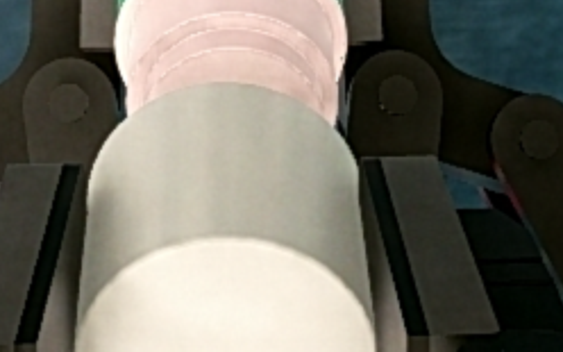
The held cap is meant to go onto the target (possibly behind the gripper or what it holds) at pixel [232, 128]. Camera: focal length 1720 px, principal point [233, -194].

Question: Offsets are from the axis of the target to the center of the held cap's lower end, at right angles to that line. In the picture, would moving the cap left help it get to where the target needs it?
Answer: No
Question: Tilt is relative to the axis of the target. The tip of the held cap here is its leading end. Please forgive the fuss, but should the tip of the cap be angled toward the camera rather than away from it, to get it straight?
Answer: Yes
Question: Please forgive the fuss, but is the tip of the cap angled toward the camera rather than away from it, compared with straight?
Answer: No
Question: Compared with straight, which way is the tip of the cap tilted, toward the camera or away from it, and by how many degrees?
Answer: Away from the camera, 2°
